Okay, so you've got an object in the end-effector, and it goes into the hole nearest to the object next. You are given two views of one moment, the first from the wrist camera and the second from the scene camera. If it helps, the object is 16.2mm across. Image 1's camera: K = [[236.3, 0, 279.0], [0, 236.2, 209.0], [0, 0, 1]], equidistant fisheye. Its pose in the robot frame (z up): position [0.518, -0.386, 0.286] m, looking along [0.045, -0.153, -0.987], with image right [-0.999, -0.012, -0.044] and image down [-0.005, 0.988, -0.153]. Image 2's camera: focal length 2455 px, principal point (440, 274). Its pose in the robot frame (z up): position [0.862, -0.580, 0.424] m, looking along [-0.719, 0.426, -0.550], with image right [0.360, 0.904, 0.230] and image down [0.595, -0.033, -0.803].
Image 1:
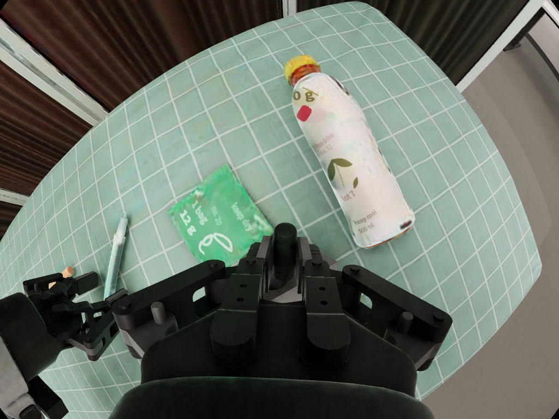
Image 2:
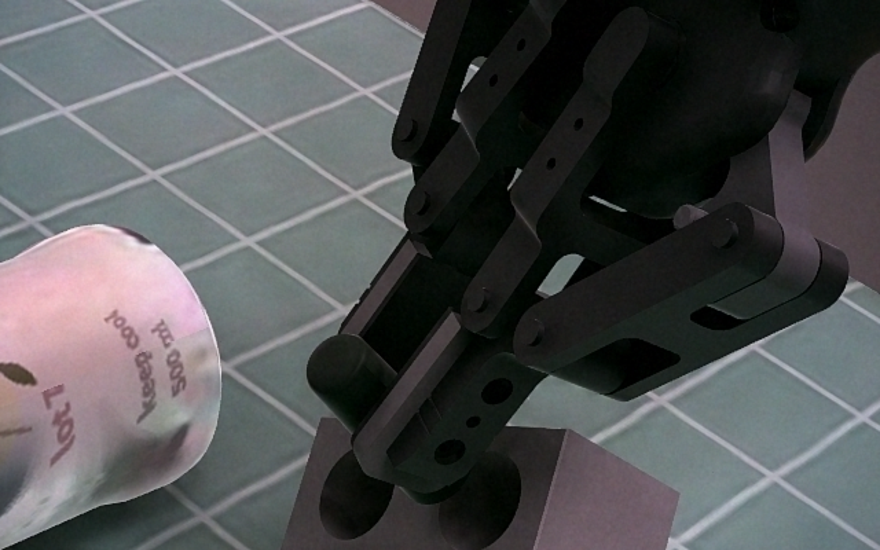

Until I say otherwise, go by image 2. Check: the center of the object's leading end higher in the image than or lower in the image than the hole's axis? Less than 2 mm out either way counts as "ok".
ok
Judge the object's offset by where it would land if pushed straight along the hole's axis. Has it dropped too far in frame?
No
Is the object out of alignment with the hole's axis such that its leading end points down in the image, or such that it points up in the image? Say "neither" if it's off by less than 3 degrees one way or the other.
down
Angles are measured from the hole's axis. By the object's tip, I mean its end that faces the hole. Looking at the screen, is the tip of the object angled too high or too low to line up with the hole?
Too low
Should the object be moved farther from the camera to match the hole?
No
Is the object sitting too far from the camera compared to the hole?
Yes
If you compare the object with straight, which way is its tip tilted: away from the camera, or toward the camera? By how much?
Away from the camera, 4 degrees
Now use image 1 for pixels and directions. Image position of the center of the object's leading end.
(284, 272)
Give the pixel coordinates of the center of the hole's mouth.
(272, 280)
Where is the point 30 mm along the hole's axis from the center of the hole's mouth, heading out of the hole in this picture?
(270, 245)
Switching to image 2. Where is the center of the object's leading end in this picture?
(438, 470)
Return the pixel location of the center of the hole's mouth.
(479, 501)
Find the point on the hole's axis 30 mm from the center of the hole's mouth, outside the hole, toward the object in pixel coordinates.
(382, 450)
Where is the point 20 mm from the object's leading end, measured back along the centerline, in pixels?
(390, 419)
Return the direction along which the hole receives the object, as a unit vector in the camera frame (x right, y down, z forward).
[0.65, 0.40, 0.65]
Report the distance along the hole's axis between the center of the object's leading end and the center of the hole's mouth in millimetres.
6.0 mm
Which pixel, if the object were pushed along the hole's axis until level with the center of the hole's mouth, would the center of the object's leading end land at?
(456, 480)
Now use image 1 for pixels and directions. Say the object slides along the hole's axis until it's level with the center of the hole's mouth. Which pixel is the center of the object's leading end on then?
(284, 278)
